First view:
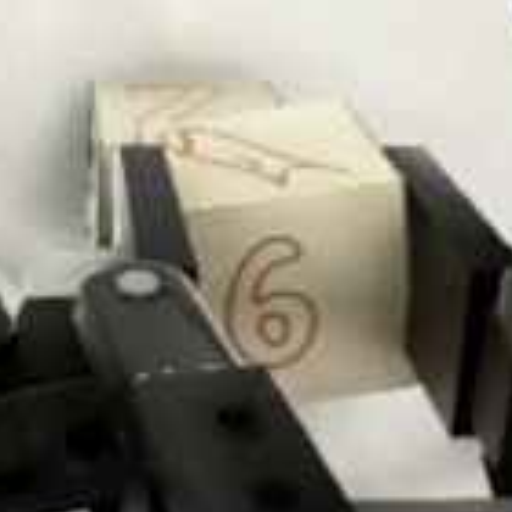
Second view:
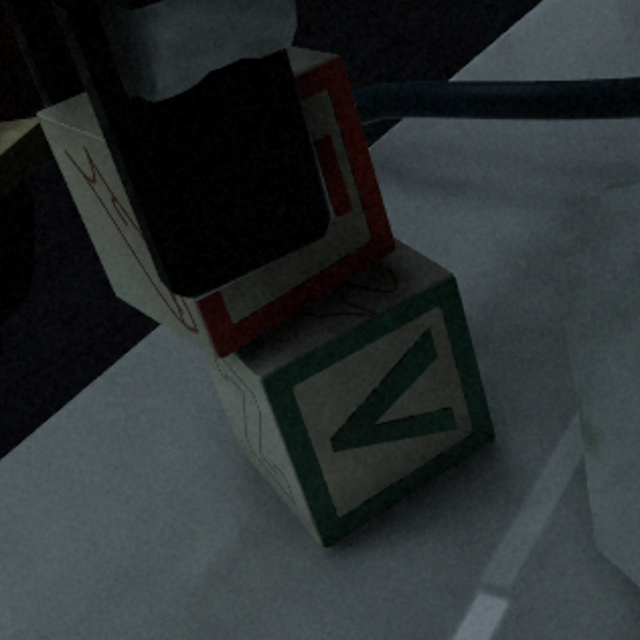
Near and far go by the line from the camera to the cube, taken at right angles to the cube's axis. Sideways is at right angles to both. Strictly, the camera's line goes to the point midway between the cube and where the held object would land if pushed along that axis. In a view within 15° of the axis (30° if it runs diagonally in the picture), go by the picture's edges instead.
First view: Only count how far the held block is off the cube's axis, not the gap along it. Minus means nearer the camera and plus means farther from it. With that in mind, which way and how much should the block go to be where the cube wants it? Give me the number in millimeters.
+2 mm
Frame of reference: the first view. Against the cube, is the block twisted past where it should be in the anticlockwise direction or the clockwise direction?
anticlockwise
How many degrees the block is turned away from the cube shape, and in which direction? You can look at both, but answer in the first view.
9° counterclockwise
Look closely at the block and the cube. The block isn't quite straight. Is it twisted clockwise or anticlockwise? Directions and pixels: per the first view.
anticlockwise
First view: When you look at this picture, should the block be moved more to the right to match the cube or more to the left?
left
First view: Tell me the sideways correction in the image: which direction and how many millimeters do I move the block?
Left, 9 mm
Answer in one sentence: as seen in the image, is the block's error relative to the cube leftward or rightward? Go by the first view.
Its error is rightward.
